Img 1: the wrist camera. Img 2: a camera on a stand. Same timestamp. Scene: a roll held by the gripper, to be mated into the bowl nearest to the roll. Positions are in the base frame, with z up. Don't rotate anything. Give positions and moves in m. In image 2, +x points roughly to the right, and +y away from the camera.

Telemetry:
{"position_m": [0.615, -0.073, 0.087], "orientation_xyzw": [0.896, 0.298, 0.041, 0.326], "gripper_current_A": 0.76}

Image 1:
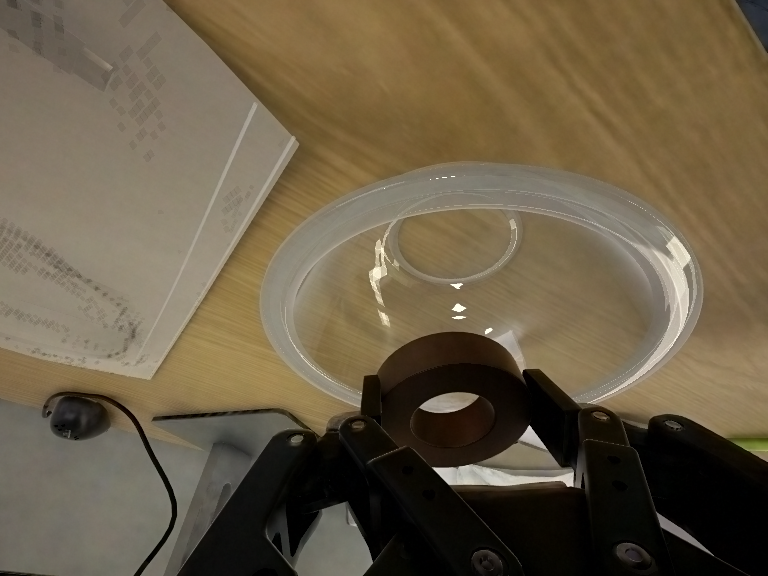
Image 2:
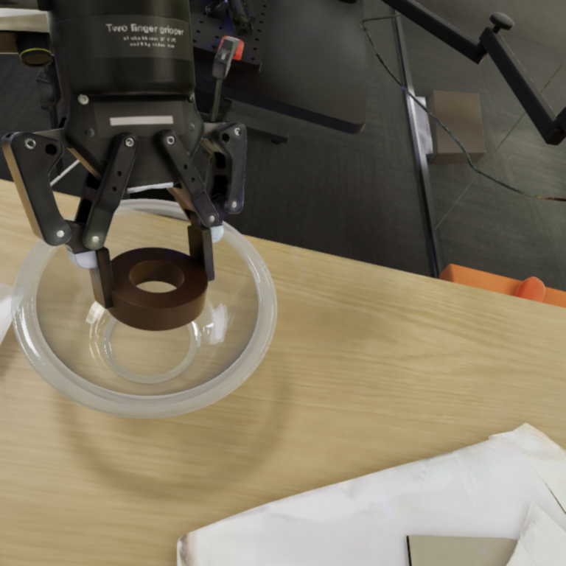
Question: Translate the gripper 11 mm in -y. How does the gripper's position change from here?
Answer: [0.000, -0.011, 0.000]
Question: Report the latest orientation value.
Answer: [0.896, 0.298, 0.041, 0.326]
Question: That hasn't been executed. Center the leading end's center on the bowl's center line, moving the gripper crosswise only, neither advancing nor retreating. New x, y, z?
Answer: [0.612, -0.060, 0.087]
